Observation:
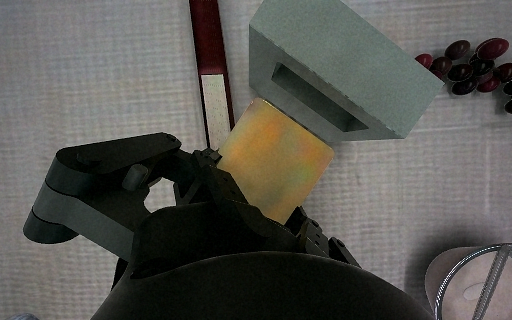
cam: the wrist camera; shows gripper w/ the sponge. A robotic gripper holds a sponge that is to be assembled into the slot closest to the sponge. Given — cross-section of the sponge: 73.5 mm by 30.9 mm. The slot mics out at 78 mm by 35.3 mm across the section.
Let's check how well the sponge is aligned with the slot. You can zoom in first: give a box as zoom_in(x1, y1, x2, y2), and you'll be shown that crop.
zoom_in(210, 0, 470, 260)
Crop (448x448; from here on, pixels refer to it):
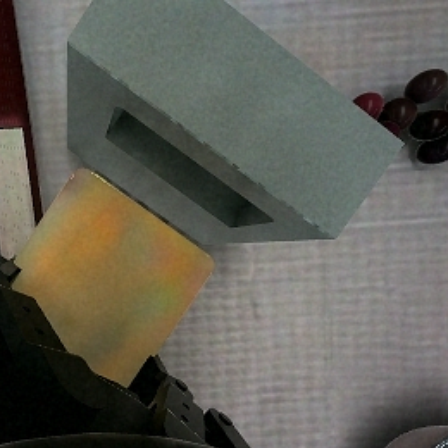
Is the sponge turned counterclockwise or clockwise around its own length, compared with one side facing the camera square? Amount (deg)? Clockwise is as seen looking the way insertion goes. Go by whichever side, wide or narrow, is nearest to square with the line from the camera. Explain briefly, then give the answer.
Across its leading end, its midline runs from (78, 170) to (205, 260)
Square to the camera, that would run from (78, 174) to (210, 260)
So it's rolled about 10° clockwise
=> Clockwise, 10 degrees
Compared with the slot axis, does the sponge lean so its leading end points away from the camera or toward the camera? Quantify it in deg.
Away, 1 degree
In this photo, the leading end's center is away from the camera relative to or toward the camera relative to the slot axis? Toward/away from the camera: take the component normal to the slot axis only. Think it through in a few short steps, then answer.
Leading end at (143, 216), slot at (181, 175)
Gap along the axis ≈ 23.3 mm
Pushed straight in, it lands at (172, 174)
Its miss has a component of 4.4 px away from the camera
Scale that way ≈ 0.88 px/mm
Offset = 4.4 / 0.88 = 5.0 mm
=> Away
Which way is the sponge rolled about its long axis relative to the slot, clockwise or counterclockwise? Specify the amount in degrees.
Clockwise, 2 degrees
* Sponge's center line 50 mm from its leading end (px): (82, 305)
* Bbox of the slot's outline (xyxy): [104, 103, 277, 228]
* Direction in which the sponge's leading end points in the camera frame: [0.56, -0.83, -0.03]
